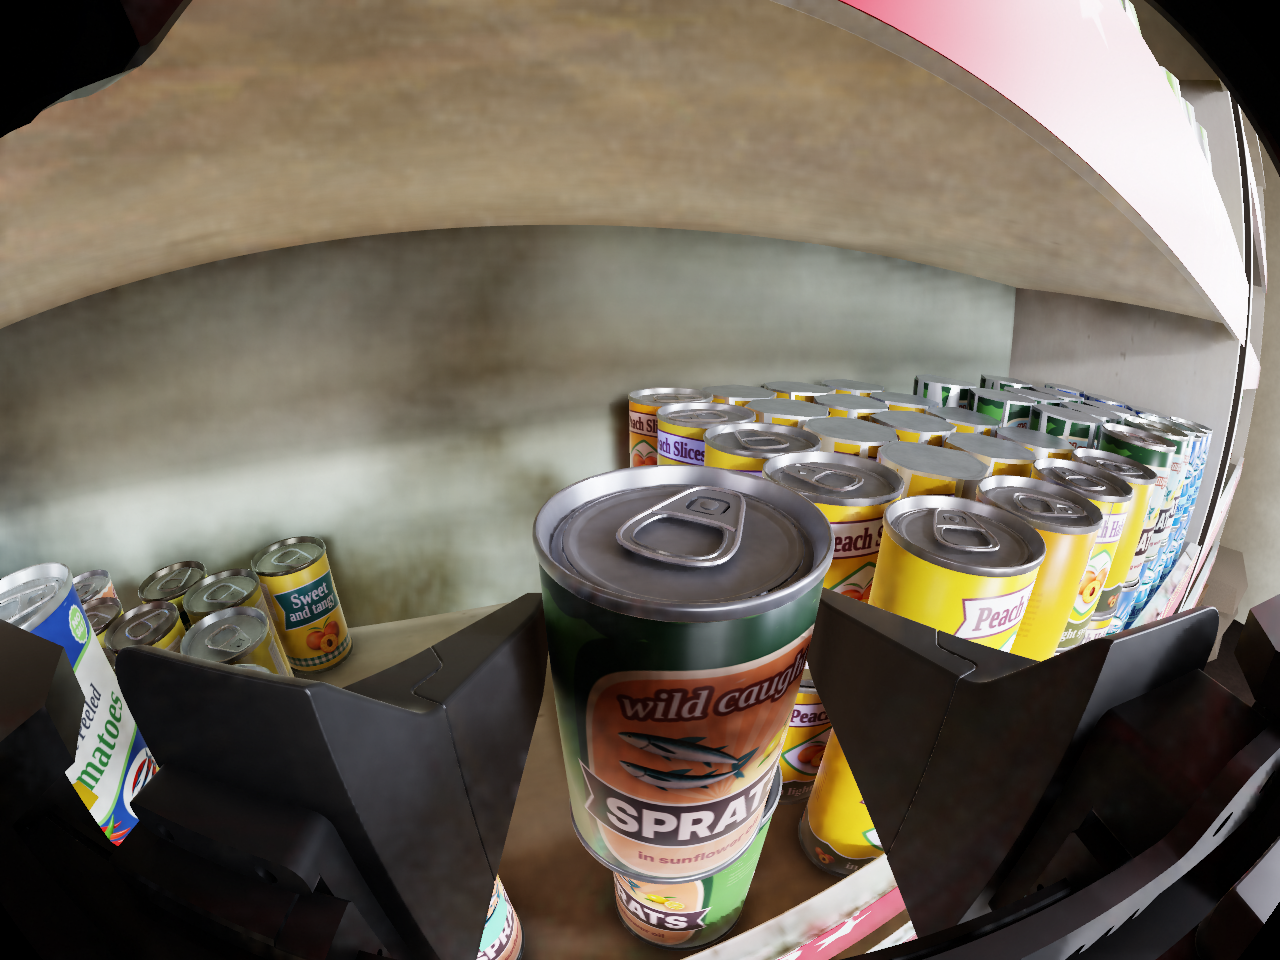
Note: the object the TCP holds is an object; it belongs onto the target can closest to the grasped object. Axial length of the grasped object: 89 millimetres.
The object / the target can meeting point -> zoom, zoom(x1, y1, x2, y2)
zoom(350, 300, 1010, 960)
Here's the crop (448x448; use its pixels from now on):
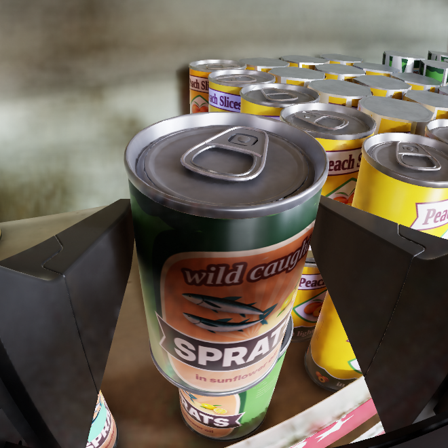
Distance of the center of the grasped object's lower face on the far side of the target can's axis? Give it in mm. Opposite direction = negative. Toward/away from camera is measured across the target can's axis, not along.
-12.8
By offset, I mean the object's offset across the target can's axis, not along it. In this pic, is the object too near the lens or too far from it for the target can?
Too near
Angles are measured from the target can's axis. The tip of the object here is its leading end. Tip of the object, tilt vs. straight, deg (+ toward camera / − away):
-3°
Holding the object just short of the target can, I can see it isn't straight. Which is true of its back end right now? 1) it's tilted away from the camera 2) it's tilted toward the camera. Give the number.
2
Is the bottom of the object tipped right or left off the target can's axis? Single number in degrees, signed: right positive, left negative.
-1
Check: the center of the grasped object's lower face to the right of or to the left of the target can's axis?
Left
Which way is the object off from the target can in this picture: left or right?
left
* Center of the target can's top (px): (232, 320)
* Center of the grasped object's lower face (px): (215, 340)
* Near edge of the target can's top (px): (230, 371)
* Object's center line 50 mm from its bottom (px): (221, 256)
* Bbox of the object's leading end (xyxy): [149, 293, 280, 397]
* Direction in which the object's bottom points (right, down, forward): [0.00, 0.92, 0.38]
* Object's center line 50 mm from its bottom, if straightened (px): (218, 251)
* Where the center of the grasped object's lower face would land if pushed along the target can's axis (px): (215, 343)
